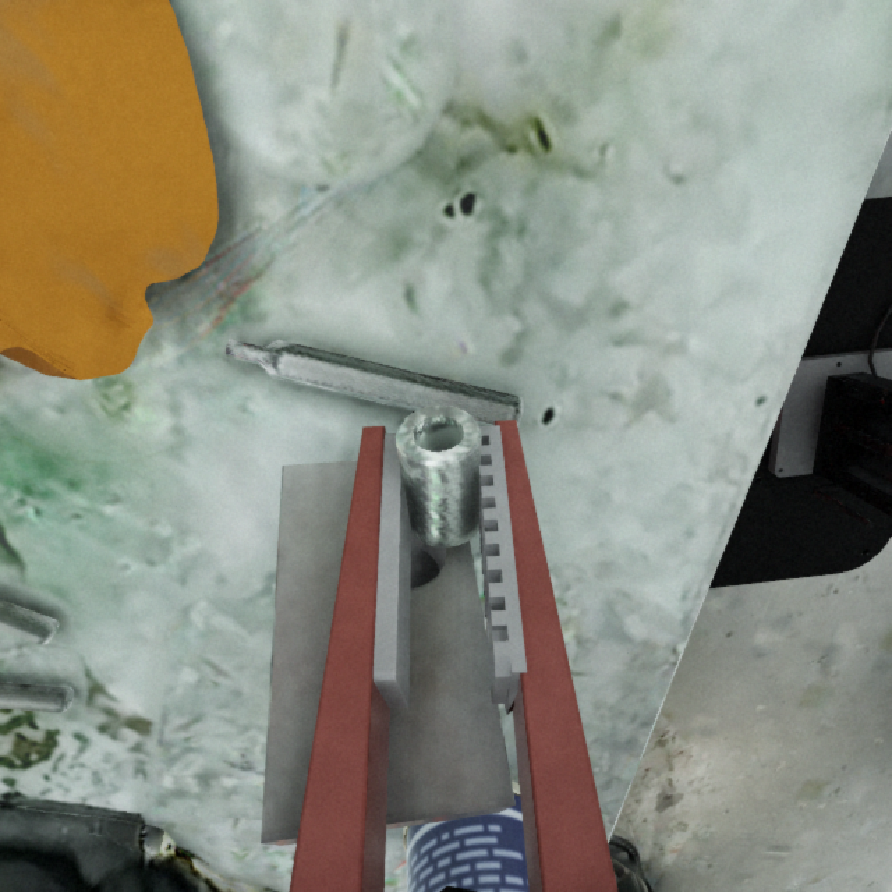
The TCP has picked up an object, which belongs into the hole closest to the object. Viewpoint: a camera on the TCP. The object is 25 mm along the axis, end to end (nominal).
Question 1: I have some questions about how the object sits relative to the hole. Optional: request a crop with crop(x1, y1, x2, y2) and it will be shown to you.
crop(360, 400, 630, 670)
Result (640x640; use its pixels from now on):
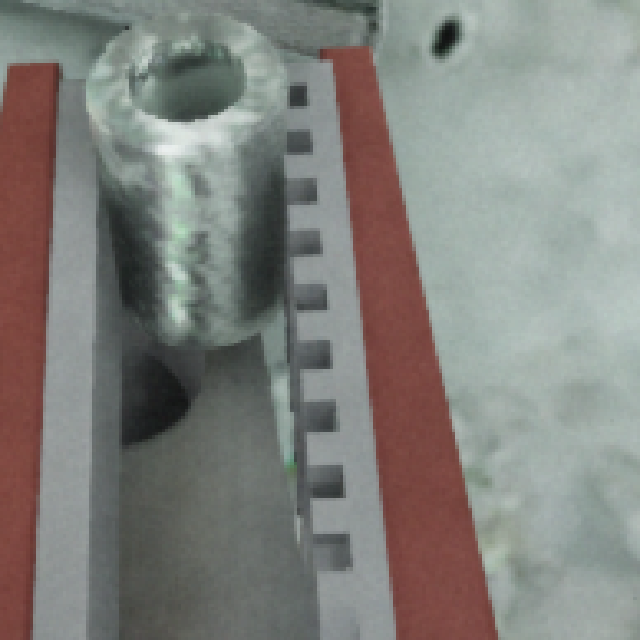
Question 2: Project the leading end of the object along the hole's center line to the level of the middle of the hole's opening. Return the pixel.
[194, 354]
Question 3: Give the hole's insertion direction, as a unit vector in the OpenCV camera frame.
[-0.07, 0.60, 0.80]
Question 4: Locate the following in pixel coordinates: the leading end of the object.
[203, 285]
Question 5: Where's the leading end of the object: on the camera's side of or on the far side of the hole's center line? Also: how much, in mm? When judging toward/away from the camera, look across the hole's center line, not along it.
1.1 mm to the far side
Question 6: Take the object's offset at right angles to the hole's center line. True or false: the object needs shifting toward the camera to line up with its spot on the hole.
True
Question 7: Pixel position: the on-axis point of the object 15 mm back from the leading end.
[193, 172]
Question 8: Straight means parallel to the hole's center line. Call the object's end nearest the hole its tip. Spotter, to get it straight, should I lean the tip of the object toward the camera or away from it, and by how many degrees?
Away from the camera, 4°
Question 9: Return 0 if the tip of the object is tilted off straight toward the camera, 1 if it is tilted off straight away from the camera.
0
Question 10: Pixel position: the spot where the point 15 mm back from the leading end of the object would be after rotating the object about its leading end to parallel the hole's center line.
[217, 184]
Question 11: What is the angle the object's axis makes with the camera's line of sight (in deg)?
33
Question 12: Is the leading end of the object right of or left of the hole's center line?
Right
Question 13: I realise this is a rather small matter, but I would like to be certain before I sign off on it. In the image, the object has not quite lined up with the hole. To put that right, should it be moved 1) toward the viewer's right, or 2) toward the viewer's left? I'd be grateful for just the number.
2
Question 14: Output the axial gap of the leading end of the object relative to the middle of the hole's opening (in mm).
12.6
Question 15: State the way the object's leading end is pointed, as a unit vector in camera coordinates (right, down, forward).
[0.05, 0.66, 0.75]
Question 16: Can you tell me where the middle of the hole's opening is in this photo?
[101, 359]
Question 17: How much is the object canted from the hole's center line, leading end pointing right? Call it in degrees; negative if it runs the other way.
7
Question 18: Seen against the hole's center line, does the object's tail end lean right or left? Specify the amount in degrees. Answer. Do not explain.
7 degrees left
